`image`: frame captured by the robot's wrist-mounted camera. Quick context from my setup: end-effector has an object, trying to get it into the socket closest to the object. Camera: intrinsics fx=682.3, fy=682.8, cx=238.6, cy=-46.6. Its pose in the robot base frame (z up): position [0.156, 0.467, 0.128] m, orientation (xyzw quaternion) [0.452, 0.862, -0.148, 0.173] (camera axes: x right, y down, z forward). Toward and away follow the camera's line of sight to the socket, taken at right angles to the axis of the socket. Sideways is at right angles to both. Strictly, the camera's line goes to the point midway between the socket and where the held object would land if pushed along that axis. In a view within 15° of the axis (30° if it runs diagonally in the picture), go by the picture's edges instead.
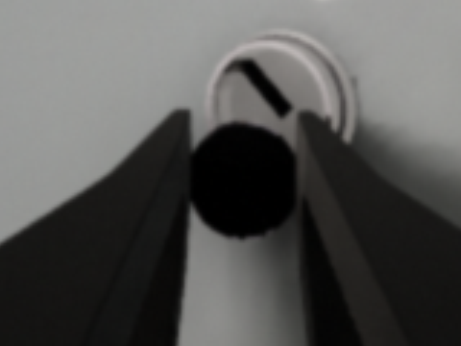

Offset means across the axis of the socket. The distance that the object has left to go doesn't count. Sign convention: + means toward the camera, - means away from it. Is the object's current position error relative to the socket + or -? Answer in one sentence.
The error is -.

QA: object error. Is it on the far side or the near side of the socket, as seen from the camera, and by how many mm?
Far side, 6.4 mm

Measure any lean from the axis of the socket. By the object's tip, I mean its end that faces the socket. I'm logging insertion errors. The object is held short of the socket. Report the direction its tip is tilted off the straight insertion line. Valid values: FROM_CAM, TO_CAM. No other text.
FROM_CAM

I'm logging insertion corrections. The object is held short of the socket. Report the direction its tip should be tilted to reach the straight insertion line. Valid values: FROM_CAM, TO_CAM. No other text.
TO_CAM

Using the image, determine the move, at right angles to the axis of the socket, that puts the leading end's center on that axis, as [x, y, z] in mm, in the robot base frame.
[-10.7, -4.8, 0.0]

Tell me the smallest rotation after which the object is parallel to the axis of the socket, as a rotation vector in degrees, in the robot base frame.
[19, 17, 0]

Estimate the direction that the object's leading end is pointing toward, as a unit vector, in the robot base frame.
[0.28, -0.32, -0.90]

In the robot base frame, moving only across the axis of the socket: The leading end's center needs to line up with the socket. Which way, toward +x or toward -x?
-x

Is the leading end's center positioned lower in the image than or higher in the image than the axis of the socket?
Lower

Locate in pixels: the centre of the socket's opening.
[265, 109]

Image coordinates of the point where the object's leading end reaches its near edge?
[294, 155]

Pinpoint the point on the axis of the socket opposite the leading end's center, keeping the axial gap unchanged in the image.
[255, 112]

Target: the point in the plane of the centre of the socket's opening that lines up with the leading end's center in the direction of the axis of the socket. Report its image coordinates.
[254, 172]

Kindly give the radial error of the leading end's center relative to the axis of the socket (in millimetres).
11.8
